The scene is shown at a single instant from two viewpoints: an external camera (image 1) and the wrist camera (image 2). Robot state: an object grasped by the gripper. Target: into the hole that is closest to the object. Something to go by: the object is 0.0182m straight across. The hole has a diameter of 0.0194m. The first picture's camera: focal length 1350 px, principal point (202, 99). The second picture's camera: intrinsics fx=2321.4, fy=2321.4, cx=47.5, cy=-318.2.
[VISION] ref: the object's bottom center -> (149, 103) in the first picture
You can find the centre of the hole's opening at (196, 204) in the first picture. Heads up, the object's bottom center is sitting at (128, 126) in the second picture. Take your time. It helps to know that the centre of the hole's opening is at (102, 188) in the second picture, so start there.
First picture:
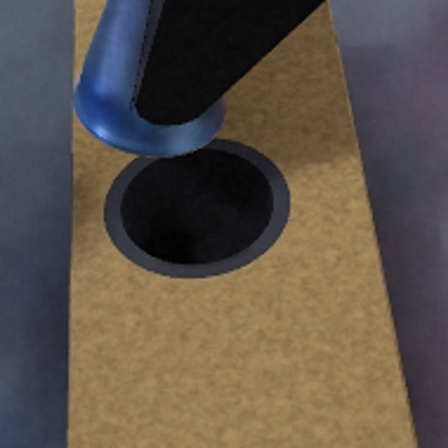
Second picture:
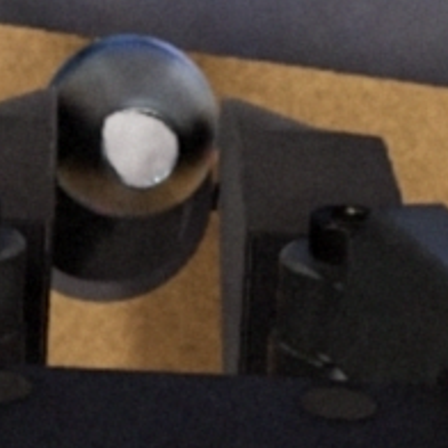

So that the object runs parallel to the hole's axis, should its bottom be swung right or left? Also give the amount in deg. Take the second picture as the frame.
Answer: 0°
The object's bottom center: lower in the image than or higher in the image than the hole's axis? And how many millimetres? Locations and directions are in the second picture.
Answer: higher, 3.9 mm
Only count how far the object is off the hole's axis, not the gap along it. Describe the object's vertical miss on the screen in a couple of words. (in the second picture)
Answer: Too far up
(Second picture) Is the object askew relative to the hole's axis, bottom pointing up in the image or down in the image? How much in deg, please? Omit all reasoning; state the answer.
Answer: up, 13°
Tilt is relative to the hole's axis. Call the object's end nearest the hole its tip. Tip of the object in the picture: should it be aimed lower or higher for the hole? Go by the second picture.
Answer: lower
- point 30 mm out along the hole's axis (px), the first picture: (174, 25)
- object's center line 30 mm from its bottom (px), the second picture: (140, 147)
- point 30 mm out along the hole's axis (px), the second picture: (111, 144)
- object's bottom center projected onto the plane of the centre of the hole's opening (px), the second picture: (122, 151)
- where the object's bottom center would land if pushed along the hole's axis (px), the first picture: (163, 198)
